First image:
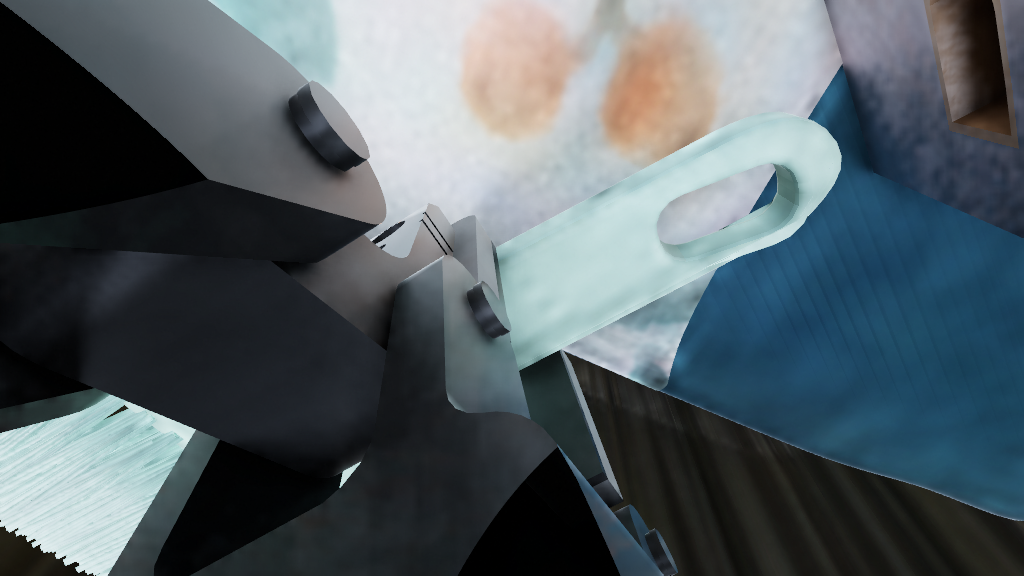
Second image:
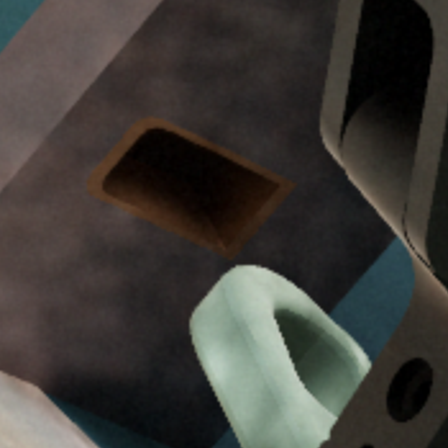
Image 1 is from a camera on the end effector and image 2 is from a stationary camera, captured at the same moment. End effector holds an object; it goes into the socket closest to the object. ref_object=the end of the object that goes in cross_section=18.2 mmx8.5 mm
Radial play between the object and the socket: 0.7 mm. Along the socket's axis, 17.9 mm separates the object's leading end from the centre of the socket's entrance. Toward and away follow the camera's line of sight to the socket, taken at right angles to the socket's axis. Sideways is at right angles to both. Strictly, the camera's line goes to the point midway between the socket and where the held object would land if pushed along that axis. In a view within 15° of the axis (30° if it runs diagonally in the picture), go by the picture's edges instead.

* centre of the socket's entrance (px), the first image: (969, 64)
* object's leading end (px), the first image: (827, 142)
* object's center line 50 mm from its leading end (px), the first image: (531, 295)
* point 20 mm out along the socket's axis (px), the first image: (812, 149)
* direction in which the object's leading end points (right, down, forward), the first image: [0.85, -0.45, -0.27]
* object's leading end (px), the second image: (245, 294)
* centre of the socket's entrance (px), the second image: (189, 186)
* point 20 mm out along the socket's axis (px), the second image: (252, 303)
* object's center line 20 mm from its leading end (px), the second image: (308, 409)
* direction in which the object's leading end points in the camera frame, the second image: [-0.31, -0.55, 0.77]
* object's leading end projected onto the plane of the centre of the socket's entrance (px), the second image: (188, 189)
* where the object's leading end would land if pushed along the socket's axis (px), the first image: (967, 66)
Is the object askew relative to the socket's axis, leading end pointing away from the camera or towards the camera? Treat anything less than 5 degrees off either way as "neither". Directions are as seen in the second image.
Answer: neither
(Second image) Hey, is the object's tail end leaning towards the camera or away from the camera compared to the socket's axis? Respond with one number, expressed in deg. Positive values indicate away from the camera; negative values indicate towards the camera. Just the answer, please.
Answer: -3
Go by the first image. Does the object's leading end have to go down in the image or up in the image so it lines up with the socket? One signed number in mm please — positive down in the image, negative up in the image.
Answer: -0.1
